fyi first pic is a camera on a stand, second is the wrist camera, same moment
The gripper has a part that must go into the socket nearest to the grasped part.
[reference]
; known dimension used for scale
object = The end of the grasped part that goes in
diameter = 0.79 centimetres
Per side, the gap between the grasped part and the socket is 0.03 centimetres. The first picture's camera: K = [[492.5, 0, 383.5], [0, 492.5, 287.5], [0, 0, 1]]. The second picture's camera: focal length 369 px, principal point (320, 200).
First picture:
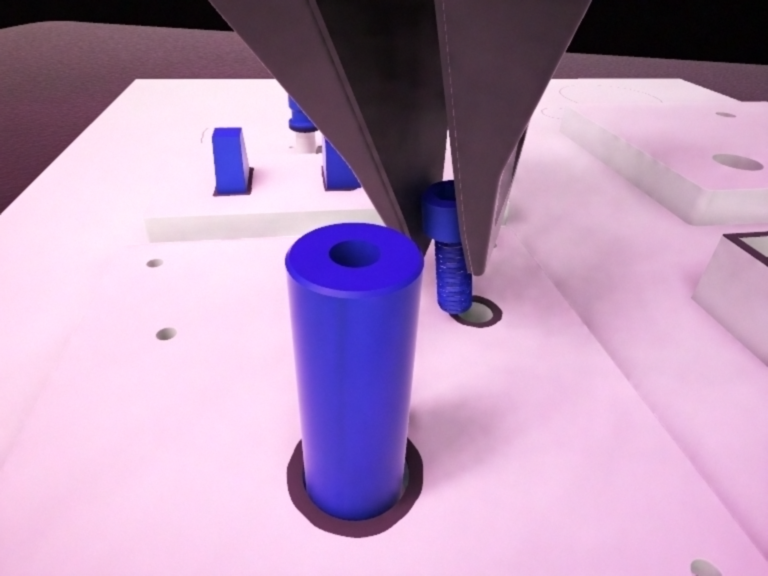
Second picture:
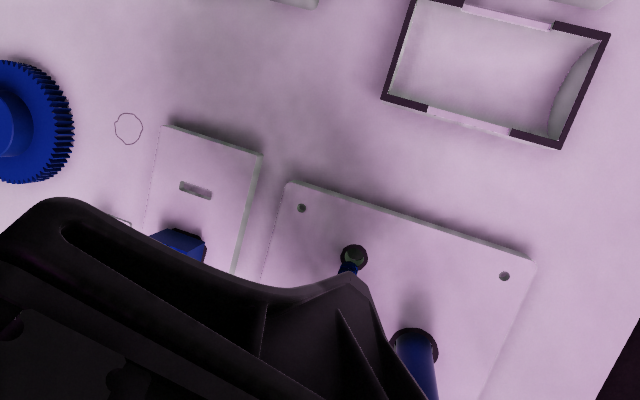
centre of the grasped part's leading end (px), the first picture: (454, 302)
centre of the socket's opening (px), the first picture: (474, 310)
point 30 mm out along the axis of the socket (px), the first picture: (496, 191)
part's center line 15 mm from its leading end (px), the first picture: (453, 247)
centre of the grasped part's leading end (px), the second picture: (349, 268)
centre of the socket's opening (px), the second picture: (354, 257)
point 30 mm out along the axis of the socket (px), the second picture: (344, 284)
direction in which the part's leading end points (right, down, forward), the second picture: [0.24, -0.31, 0.92]
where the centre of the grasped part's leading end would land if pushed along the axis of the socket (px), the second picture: (349, 267)
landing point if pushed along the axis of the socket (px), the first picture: (453, 310)

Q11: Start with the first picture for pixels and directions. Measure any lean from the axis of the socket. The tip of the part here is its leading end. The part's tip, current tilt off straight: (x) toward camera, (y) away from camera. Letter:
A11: y

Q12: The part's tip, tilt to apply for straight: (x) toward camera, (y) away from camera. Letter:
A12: x

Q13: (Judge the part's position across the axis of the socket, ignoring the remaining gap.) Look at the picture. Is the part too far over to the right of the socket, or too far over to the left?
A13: left

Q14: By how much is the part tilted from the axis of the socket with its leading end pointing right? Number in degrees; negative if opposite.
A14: 7

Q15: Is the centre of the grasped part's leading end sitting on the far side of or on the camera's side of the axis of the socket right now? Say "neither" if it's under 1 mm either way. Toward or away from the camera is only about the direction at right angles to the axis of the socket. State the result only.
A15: camera's side
